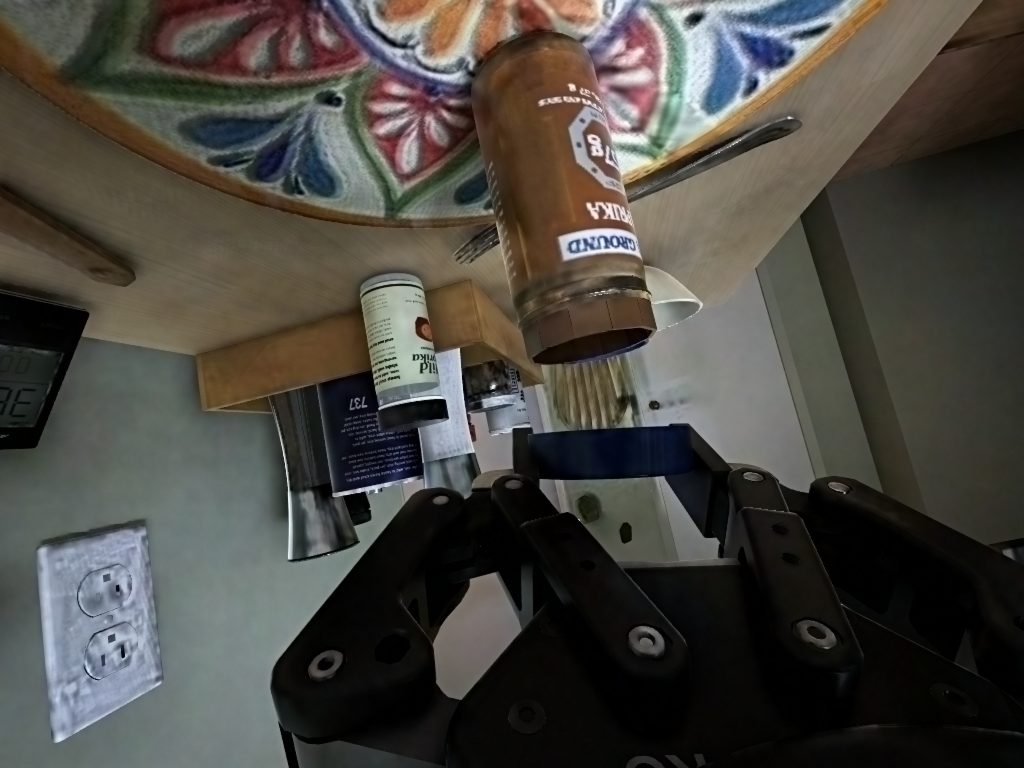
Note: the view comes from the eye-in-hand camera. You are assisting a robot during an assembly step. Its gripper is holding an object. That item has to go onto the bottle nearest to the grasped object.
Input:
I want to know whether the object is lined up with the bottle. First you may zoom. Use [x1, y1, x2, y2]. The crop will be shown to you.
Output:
[390, 220, 720, 550]
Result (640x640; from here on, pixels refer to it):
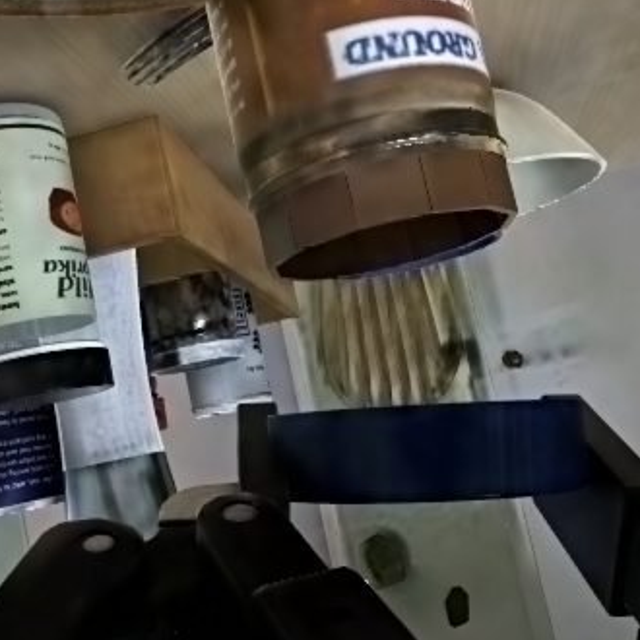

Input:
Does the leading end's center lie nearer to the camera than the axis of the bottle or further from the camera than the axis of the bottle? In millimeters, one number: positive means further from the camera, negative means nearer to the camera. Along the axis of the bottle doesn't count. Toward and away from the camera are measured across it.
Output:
-8

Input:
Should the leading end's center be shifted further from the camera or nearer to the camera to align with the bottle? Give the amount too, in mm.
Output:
Further, 8 mm

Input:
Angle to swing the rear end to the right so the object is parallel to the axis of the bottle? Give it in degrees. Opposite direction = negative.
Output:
+9

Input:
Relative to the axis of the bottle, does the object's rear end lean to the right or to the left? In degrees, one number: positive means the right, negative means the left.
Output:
-9

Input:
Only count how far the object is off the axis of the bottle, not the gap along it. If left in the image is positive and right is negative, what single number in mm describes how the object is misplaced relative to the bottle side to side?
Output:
+1 mm

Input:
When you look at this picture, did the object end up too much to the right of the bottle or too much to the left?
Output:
left
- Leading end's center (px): [420, 408]
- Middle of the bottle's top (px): [390, 249]
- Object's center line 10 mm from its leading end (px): [424, 470]
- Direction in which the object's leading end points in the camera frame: [-0.05, -0.99, 0.13]
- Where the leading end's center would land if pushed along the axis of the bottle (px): [382, 243]
